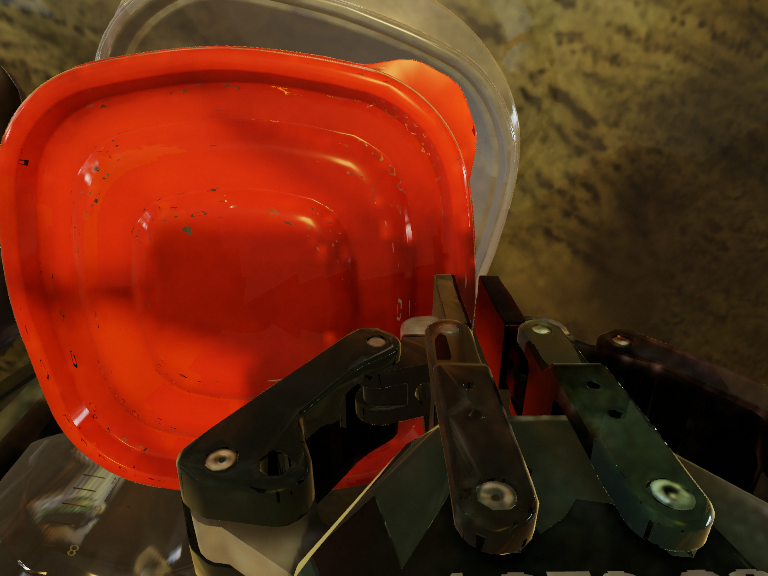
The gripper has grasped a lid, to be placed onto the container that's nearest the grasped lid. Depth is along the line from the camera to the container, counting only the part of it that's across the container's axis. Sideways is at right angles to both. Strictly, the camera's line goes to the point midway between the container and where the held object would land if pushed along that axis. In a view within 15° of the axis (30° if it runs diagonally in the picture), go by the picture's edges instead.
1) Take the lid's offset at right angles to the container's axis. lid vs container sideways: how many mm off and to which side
1 mm, left

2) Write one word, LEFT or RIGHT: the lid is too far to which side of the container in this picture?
LEFT

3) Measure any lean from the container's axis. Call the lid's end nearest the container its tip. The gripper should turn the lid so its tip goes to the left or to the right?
So the tip goes to the left.

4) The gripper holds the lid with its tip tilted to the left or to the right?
The tip is tilted to the right.

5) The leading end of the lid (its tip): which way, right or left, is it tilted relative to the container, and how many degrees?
Right, 3°

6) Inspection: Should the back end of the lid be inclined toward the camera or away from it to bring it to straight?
The back end should be inclined 6° away from the camera.

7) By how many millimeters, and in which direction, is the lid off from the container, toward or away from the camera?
21 mm away from the camera
